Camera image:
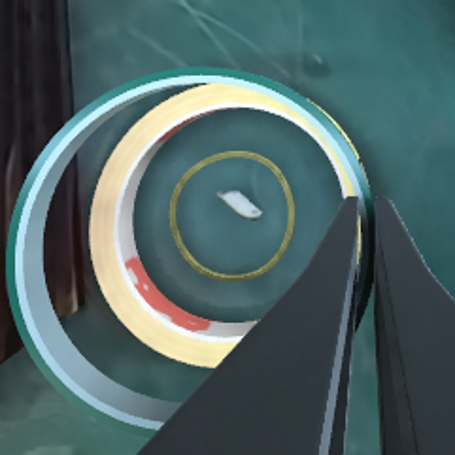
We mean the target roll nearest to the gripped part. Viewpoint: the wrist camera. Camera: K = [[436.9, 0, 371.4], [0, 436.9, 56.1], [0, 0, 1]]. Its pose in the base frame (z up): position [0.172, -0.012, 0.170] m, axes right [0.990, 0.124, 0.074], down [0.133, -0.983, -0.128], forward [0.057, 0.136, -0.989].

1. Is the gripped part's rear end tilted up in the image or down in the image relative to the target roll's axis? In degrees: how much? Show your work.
Leading end at (205, 238)
10 mm back along its center line: (191, 253)
If it were straight, that would be at (192, 251)
The difference has a component of 2.2 px down in the image
At about 4.73 px/mm, that's 2.2 / 4.73 = 0.5 mm
Its rear end leans asin(0.5 / 10) = 3° that way, so its leading end points up in the image
=> 3 degrees down
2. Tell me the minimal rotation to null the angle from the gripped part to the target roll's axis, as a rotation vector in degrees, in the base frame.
[-3, 0, 0]
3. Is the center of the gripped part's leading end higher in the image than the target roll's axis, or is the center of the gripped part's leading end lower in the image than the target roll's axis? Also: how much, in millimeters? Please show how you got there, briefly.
Leading end at (205, 238), target roll at (233, 218)
Gap along the axis ≈ 44.3 mm
Pushed straight on, it lands at (244, 201)
Its miss has a component of 16.8 px up in the image
Scale that way ≈ 3.02 px/mm
Offset = 16.8 / 3.02 = 5.6 mm
=> 5.6 mm higher
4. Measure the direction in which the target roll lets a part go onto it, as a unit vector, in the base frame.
[0.00, 0.00, -1.00]
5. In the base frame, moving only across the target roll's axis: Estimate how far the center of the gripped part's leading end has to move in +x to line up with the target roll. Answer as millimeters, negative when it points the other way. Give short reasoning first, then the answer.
Move right ≈ -3.4 mm, along [0.99, 0.12, 0.00]
Move down in the image ≈ 5.6 mm, along [0.12, -0.99, 0.00]
x: -3.4 × 0.99 + 5.6 × 0.12 = -2.7 mm
=> -2.7
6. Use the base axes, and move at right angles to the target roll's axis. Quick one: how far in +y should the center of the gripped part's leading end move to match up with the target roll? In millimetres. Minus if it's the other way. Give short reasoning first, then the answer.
Move right ≈ -3.4 mm, along [0.99, 0.12, 0.00]
Move down in the image ≈ 5.6 mm, along [0.12, -0.99, 0.00]
y: -3.4 × 0.12 + 5.6 × -0.99 = -6.0 mm
=> -6.0
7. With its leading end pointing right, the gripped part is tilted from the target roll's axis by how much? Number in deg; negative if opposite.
0
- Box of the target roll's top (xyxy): [88, 80, 372, 368]
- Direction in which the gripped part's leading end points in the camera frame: [-0.07, 0.08, 0.99]
